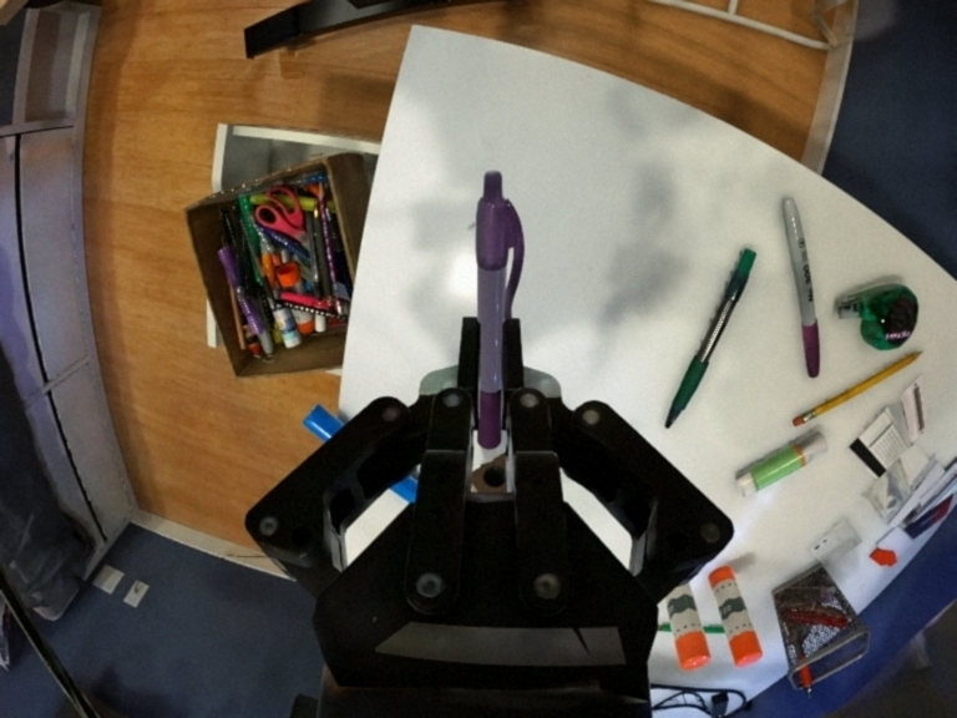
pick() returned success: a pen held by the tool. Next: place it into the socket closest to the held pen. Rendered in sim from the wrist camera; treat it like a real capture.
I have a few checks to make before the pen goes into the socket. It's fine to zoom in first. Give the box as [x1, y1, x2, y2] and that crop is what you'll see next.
[440, 400, 570, 530]
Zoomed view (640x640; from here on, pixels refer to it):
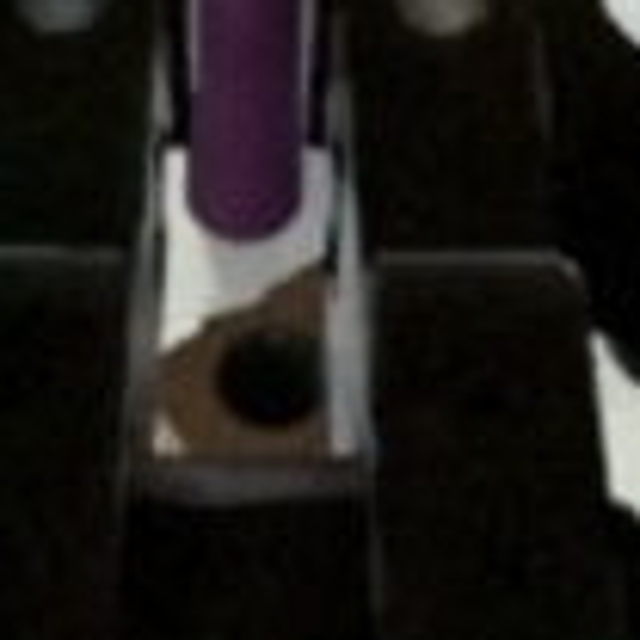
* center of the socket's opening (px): (272, 377)
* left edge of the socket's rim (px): (218, 389)
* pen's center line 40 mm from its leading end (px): (246, 26)
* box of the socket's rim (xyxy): [218, 329, 325, 427]
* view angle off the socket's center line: 24°
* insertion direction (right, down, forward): [0.12, 0.62, 0.77]
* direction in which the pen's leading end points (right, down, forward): [0.01, 0.75, 0.67]
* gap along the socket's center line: 28.5 mm
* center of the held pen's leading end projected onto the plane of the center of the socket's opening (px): (267, 399)
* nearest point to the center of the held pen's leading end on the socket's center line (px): (246, 266)

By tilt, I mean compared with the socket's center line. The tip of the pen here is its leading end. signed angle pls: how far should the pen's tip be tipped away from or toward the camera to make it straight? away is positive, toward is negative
+8°

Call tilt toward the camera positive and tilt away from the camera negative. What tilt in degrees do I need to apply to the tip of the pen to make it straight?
-8°

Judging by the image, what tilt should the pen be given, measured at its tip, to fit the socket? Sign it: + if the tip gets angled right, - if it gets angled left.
8°

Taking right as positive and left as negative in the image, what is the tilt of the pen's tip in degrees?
-8°

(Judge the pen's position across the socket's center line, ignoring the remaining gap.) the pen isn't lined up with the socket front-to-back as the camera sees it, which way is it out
forward, toward the camera
